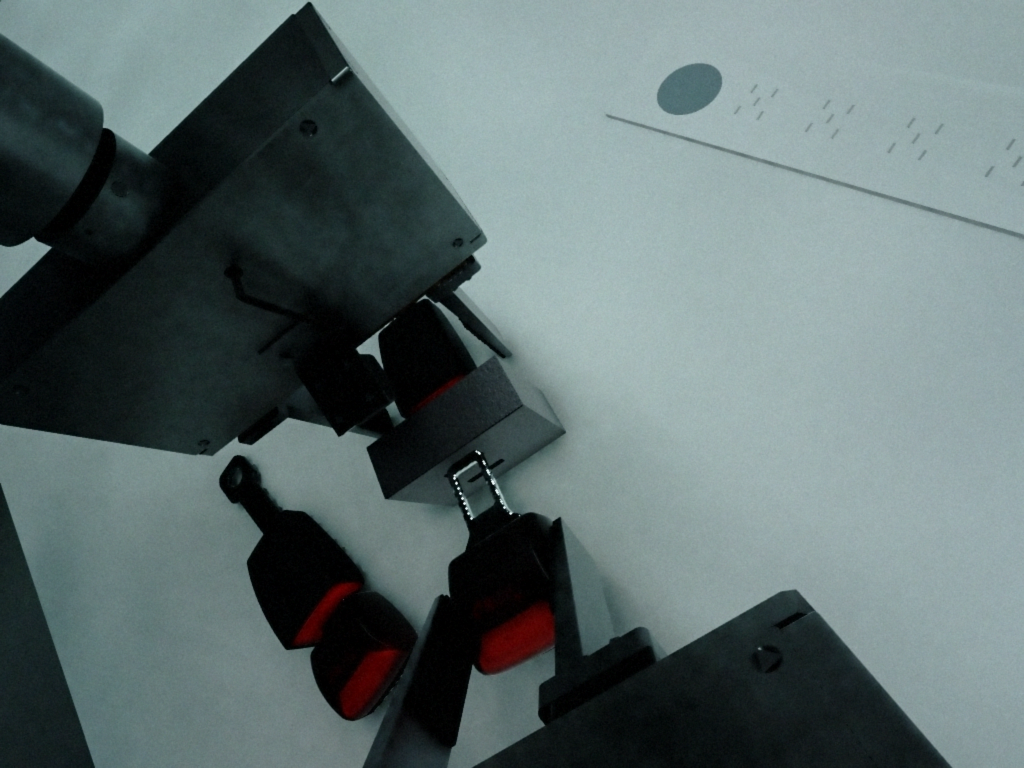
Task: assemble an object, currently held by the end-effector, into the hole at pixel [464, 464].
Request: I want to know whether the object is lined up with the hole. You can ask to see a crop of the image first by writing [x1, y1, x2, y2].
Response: [340, 390, 590, 640]
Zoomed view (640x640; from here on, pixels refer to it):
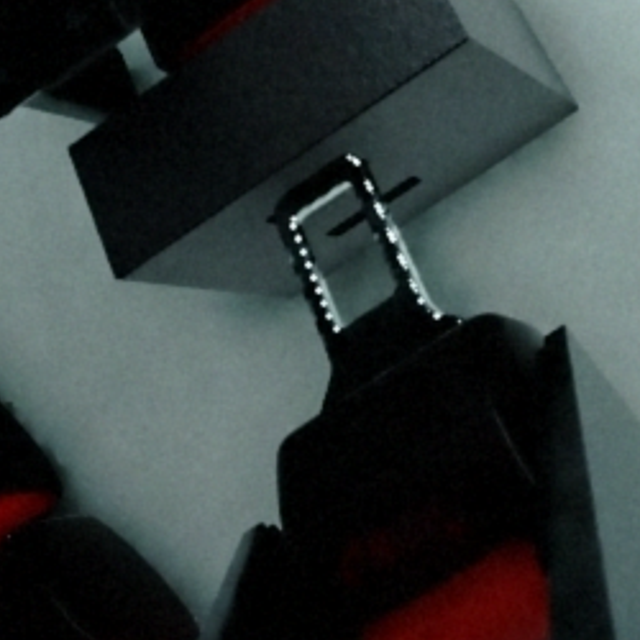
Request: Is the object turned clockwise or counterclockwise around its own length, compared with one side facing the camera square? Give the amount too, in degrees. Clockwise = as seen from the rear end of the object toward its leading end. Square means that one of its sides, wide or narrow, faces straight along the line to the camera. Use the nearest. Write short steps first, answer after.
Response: Across its leading end, its midline runs from (275, 202) to (353, 149)
Square to the camera, that would run from (268, 196) to (359, 156)
So it's rolled about 23° counterclockwise
Answer: counterclockwise, 23°
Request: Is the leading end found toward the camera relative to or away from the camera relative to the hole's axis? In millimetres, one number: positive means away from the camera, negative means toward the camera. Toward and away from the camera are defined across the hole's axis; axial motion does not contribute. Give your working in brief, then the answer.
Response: Leading end at (314, 176), hole at (317, 191)
Gap along the axis ≈ 3.0 mm
Pushed straight in, it lands at (307, 162)
Its miss has a component of 30.3 px toward the camera
Scale that way ≈ 1.92 px/mm
Offset = 30.3 / 1.92 = 15.8 mm
Answer: -15.8
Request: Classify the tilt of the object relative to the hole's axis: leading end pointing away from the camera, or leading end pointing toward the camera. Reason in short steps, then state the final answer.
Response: If it were straight, the object would be seen about 69° from end-on
It's seen about 63° from end-on
Its rear end leans 69 - 63 = 6° toward the camera, so its leading end points away from the camera
Answer: away
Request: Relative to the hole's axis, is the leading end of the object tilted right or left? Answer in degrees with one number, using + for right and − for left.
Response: 2
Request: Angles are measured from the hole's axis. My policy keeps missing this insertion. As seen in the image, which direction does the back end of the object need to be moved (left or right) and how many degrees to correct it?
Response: Right, 2 degrees
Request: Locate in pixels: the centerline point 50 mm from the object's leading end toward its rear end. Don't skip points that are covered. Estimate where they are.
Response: (421, 429)
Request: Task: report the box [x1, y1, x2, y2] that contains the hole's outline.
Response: [263, 157, 371, 224]
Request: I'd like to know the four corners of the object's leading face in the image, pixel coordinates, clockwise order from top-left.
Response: (271, 201), (349, 147), (357, 151), (279, 204)
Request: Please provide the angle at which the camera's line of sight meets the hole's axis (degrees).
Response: 69°
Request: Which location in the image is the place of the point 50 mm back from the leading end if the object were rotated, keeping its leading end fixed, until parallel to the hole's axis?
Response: (432, 430)
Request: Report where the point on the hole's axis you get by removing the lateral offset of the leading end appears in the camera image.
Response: (323, 204)
